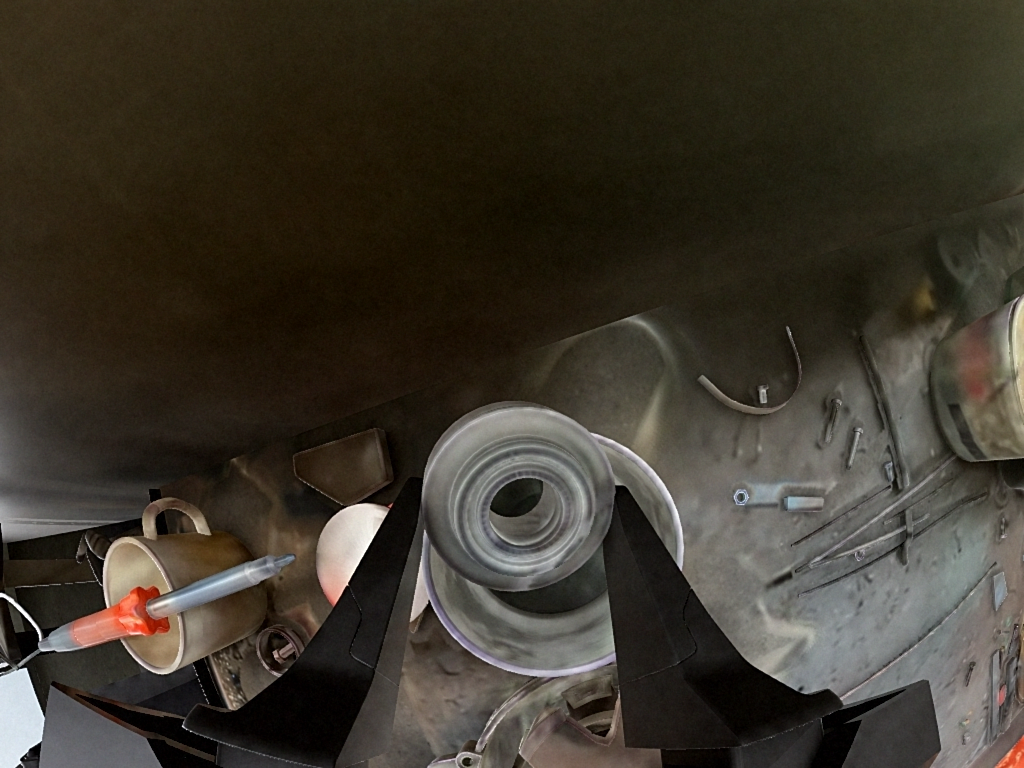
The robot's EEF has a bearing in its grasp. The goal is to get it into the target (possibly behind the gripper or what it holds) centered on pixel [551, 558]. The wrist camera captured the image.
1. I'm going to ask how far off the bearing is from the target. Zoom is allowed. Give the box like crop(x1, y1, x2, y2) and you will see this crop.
crop(220, 188, 800, 768)
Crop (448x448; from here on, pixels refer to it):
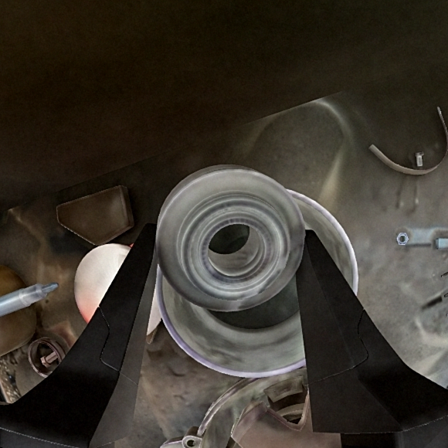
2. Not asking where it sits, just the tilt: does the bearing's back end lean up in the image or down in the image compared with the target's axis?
down
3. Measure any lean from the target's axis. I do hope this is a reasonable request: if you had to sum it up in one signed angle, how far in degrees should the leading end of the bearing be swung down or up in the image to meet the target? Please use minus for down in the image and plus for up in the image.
-16°
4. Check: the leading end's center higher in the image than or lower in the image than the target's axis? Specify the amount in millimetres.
higher, 24 mm
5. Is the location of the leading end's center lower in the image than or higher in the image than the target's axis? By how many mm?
higher, 24 mm
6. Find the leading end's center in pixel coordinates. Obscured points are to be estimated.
(225, 232)
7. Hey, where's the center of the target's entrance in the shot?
(255, 286)
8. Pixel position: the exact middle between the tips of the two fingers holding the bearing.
(224, 234)
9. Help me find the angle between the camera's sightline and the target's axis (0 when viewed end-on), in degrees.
10 degrees
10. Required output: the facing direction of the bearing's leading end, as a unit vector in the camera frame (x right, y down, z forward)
[-0.14, -0.05, 0.99]
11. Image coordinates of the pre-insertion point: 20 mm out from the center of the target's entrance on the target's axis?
(255, 295)
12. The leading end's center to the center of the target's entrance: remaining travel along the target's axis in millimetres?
Hard to tell from nearly end-on: roughly 18 to 34 mm. A look from the side would help.
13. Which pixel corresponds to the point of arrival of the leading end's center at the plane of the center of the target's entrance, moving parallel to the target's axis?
(230, 231)
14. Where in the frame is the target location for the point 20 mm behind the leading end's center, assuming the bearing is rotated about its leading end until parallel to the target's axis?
(220, 232)
